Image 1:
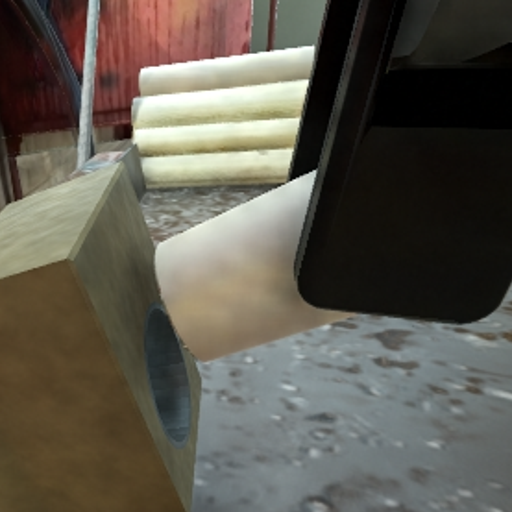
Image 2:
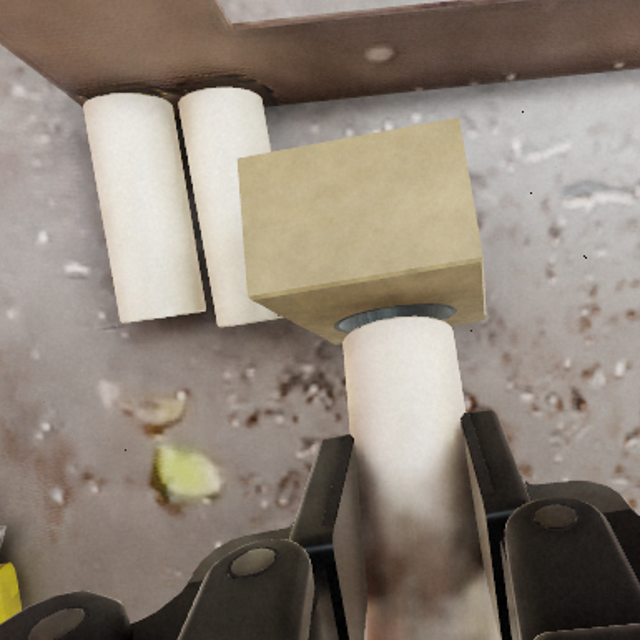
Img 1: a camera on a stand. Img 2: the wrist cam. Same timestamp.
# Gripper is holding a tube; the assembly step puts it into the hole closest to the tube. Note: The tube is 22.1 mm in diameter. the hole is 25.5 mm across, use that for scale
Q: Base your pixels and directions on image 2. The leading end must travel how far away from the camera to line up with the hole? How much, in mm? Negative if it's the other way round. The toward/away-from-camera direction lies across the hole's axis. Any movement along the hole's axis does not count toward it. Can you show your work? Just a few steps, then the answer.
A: Image 2: leading end at [398, 336], hole at [395, 319]
Image 1: leading end at [183, 302], hole at [169, 374]
Let g be the gap along the axis, d the offset away from image 2's camera, and s the offset to the right in image 2
s ≈ 0.0 mm
In image 2 it looks 3.4 mm out along the axis: 0.98 g + 0.21 d = 3.4
In image 1 it looks -11.9 mm across the axis (down is positive): 0.87 d - 0.49 s = -11.9
Solving: g = 6.4 mm, d = -13.7 mm
Answer: +13.7

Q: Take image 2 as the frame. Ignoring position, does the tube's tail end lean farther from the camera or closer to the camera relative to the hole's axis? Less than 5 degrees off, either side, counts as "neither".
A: closer

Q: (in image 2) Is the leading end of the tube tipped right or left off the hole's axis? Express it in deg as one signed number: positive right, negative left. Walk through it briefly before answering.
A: Leading end at [398, 336]
50 mm back along its center line: [431, 612]
If it were straight, that would be at [433, 602]
The difference has a component of 4.0 px left
At about 5.7 px/mm, that's 4.0 / 5.7 = 0.7 mm
Its tail end leans asin(0.7 / 50) = 1° that way, so its leading end points right
Answer: +1
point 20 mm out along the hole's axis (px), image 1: [284, 355]
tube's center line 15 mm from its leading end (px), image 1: [271, 268]
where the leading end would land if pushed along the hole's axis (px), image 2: [394, 306]
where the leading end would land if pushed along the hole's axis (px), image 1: [148, 310]
